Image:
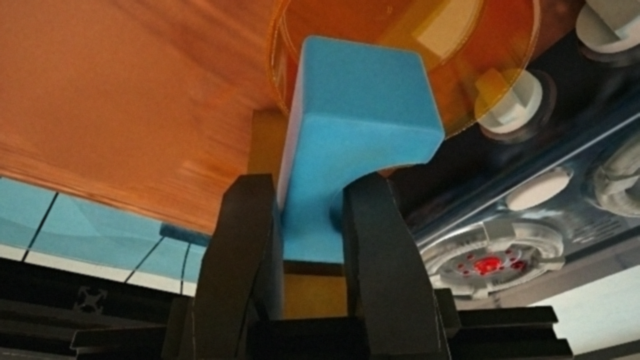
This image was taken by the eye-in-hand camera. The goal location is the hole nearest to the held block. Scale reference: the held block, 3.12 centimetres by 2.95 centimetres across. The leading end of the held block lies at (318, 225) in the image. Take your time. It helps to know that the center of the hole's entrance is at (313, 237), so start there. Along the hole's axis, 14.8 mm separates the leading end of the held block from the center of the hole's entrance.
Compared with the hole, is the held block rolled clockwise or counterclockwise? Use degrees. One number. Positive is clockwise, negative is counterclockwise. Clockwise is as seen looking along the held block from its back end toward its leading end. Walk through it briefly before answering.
Across its leading end, its midline runs from (275, 221) to (360, 228)
Matched to the hole, that would run from (275, 222) to (360, 228)
So it's rolled about 1° clockwise
=> 1
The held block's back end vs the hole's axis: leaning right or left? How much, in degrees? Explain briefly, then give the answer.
Leading end at (318, 225)
50 mm back along its center line: (355, 124)
If it were straight, that would be at (358, 123)
The difference has a component of 2.6 px left
At about 3.89 px/mm, that's 2.6 / 3.89 = 0.7 mm
Its back end leans asin(0.7 / 50) = 1° that way, so its leading end points right
=> 1 deg left
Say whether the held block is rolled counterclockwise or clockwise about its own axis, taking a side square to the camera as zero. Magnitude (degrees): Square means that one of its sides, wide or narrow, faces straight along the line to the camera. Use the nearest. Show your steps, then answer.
Across its leading end, its midline runs from (275, 221) to (360, 228)
Square to the camera, that would run from (278, 210) to (359, 240)
So it's rolled about 18° counterclockwise
=> 18 deg counterclockwise
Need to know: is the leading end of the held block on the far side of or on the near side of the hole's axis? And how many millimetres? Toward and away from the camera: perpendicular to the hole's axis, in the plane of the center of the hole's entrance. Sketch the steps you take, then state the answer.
Leading end at (318, 225), hole at (313, 237)
Gap along the axis ≈ 14.8 mm
Pushed straight in, it lands at (311, 245)
Its miss has a component of 7.8 px to the near side
Scale that way ≈ 2.22 px/mm
Offset = 7.8 / 2.22 = 3.5 mm
=> 3.5 mm to the near side
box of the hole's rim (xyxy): [269, 201, 358, 277]
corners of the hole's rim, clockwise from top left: (272, 201), (350, 208), (358, 277), (269, 273)
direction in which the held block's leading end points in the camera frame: [-0.19, 0.61, 0.77]
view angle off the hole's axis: 32 deg
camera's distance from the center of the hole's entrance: 15.2 cm
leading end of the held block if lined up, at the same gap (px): (321, 217)
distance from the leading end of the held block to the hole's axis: 3.5 mm
